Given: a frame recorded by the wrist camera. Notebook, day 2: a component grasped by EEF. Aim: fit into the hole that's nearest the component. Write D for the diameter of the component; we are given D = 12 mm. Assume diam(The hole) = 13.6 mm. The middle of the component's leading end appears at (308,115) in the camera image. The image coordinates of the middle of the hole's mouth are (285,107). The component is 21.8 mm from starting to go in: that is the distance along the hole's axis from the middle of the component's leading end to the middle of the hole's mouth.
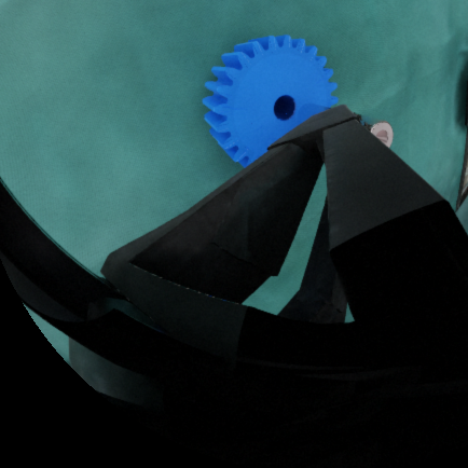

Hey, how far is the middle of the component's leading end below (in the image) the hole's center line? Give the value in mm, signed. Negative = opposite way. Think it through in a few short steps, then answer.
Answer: Leading end at (308,115), hole at (285,107)
Gap along the axis ≈ 21.8 mm
Pushed straight in, it lands at (285,107)
Its miss has a component of 0.4 px up in the image
Scale that way ≈ 1.79 px/mm
Offset = 0.4 / 1.79 = 0.2 mm
Final answer: -0.2
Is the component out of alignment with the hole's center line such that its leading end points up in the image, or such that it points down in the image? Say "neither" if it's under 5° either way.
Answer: neither
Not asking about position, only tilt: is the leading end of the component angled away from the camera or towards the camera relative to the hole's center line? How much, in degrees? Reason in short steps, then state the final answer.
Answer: Leading end at (308,115)
50 mm back along its center line: (381,139)
If it were straight, that would be at (393,144)
The difference has a component of 11.6 px towards the camera
At about 1.57 px/mm, that's 11.6 / 1.57 = 7.4 mm
Its back end leans asin(7.4 / 50) = 9° that way, so its leading end points away from the camera
Final answer: Away, 9°
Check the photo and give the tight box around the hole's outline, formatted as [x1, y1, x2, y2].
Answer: [274, 96, 295, 119]
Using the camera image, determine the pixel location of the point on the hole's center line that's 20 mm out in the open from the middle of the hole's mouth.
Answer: (305,114)
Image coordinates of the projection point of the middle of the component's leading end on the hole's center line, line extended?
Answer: (307,115)
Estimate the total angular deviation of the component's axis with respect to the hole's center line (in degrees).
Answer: 8°
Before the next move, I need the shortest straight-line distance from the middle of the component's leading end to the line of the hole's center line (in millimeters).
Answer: 0.2 mm
